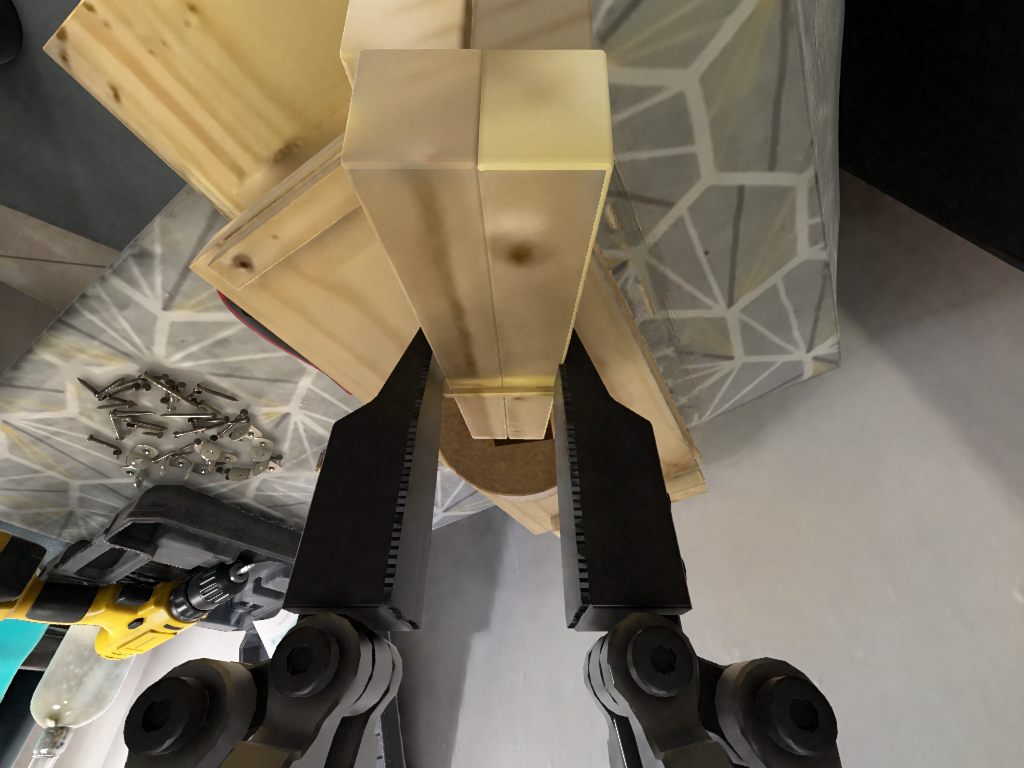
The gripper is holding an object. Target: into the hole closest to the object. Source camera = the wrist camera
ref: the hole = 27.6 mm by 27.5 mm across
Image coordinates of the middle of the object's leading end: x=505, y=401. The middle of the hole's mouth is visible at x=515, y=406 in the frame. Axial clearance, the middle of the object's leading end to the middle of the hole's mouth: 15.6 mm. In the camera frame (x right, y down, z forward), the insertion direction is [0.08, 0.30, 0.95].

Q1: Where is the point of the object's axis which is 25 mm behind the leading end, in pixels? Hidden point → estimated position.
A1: x=502, y=376

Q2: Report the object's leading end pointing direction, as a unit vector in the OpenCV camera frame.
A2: [0.01, 0.32, 0.95]

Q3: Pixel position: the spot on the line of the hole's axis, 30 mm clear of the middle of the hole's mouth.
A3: x=508, y=381

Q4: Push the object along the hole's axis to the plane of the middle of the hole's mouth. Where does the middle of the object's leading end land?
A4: x=509, y=412

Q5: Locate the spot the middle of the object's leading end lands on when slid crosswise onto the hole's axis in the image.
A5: x=511, y=394

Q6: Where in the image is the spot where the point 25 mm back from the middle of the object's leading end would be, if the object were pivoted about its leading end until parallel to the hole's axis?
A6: x=497, y=377

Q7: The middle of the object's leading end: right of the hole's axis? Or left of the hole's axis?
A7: left

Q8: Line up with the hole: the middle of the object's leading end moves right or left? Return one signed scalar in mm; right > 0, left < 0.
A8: 2.7

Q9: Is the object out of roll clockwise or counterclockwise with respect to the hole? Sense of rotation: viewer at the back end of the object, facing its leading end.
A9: clockwise

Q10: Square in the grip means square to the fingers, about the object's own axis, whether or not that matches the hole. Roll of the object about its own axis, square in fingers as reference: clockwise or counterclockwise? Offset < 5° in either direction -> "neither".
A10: neither

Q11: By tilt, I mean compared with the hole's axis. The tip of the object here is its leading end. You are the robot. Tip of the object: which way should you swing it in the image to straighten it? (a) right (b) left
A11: a

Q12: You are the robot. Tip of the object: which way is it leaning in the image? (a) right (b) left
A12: b

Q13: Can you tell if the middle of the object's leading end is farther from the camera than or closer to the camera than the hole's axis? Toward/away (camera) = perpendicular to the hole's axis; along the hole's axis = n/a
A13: closer

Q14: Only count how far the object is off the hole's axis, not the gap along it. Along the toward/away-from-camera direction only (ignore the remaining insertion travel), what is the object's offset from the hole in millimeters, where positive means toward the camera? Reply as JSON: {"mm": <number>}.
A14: {"mm": 1.5}
